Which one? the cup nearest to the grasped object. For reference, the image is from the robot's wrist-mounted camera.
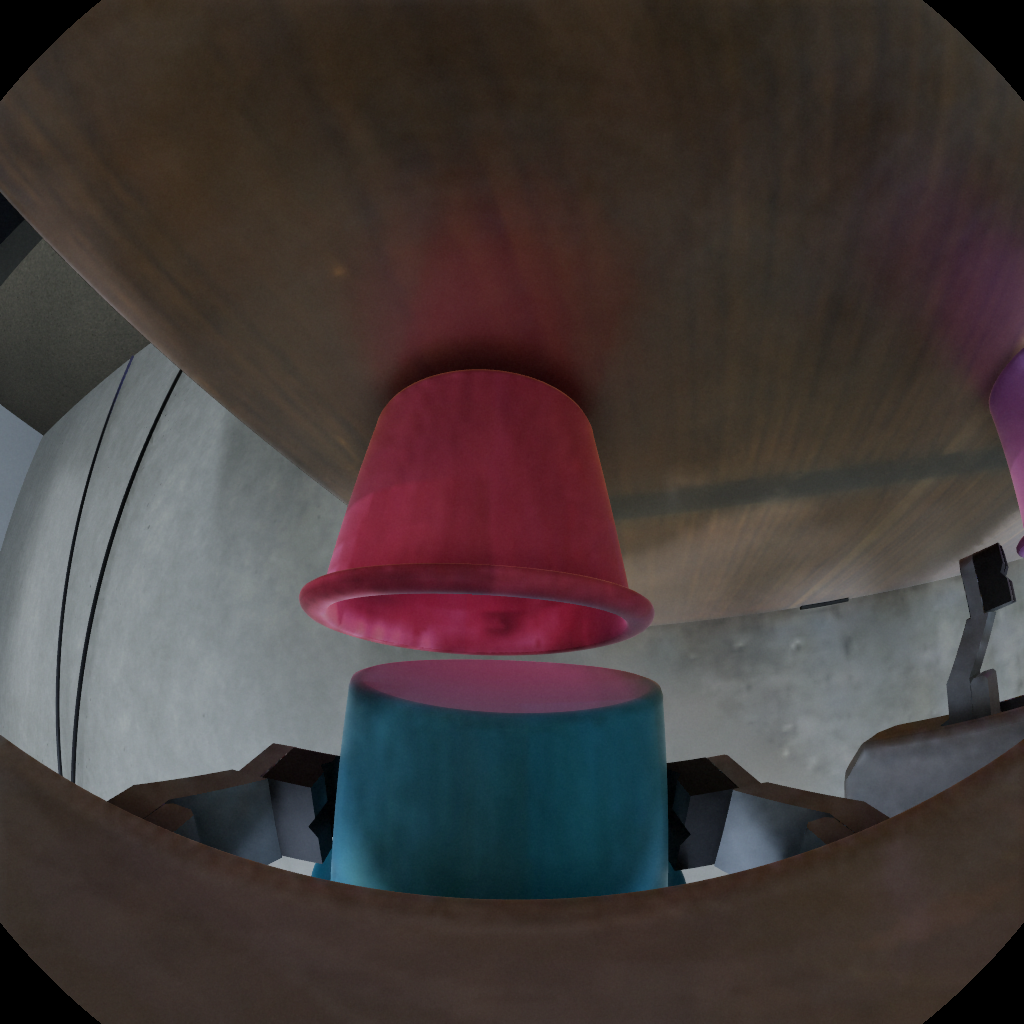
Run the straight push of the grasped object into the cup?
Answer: No. Swing the grasped object's rear end 14° to the near side, pivoting on its leading end. Move the grasped object 6 mm left and 6 mm to the far side. Then push it straight in.
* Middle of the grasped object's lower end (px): (506, 678)
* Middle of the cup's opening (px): (475, 633)
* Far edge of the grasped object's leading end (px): (502, 659)
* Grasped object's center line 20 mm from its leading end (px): (502, 777)
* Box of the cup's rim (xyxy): [324, 595, 623, 653]
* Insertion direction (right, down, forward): [0.01, -0.90, 0.43]
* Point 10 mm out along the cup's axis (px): (473, 682)
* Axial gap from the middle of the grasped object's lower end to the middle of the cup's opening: 9 mm
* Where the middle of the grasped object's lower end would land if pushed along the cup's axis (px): (507, 629)
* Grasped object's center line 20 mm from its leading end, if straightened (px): (504, 784)
